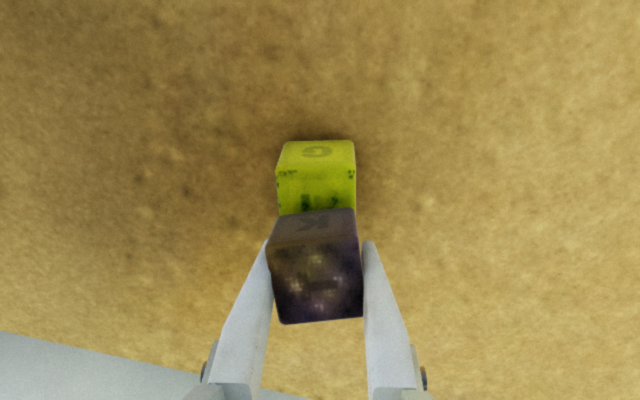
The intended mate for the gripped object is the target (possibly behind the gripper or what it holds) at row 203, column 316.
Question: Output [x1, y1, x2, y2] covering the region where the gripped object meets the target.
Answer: [190, 140, 400, 350]
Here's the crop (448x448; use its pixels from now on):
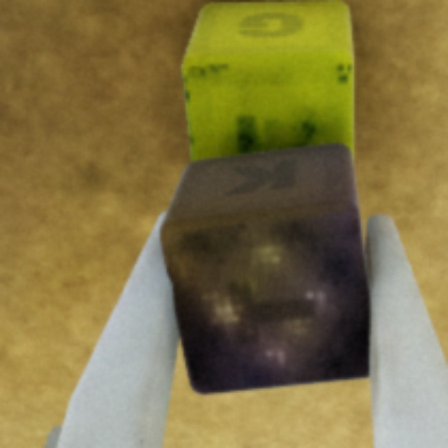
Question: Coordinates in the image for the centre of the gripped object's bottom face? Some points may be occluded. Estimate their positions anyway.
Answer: (278, 224)
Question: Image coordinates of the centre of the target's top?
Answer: (270, 135)
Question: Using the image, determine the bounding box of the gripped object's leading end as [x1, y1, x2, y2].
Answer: [185, 138, 367, 304]
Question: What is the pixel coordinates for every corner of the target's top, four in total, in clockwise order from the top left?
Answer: (182, 63), (351, 59), (351, 202), (196, 204)
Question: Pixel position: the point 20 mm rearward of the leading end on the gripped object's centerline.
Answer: (274, 265)
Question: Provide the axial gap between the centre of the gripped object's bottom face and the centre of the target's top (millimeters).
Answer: 5.4
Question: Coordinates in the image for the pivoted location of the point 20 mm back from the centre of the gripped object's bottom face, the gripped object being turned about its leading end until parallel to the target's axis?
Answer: (274, 281)
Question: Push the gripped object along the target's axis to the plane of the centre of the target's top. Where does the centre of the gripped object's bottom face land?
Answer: (279, 211)
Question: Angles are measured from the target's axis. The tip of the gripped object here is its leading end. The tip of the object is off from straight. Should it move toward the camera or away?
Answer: toward
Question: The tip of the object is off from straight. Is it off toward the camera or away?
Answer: away
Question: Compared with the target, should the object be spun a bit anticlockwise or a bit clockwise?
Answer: clockwise
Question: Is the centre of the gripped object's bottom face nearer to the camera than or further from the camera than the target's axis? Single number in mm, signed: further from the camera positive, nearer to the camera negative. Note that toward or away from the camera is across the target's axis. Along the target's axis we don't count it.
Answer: 19.4
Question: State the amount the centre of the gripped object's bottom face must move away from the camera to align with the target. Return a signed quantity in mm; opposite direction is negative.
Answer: -19.4
